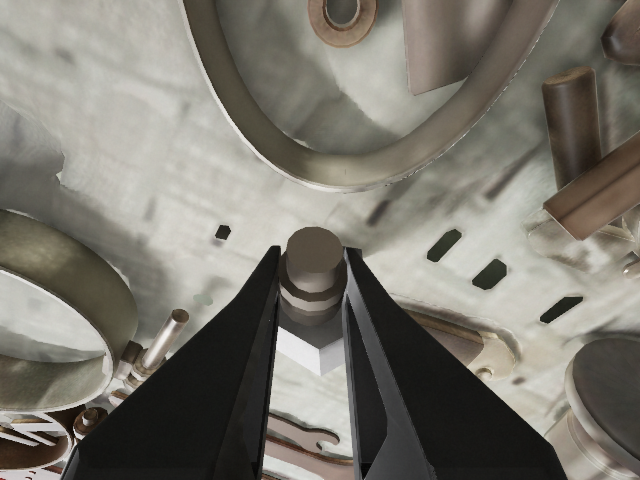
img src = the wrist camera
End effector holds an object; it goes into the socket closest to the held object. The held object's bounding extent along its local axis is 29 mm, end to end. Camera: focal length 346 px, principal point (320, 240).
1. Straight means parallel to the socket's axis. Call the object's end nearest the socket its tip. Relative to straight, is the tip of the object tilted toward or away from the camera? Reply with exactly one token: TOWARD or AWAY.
AWAY

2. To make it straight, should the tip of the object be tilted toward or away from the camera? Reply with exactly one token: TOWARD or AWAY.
TOWARD

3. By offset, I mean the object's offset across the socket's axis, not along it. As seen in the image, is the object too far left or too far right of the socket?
Too far left

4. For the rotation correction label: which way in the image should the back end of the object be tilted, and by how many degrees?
Left, 5°

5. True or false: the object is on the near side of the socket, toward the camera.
True
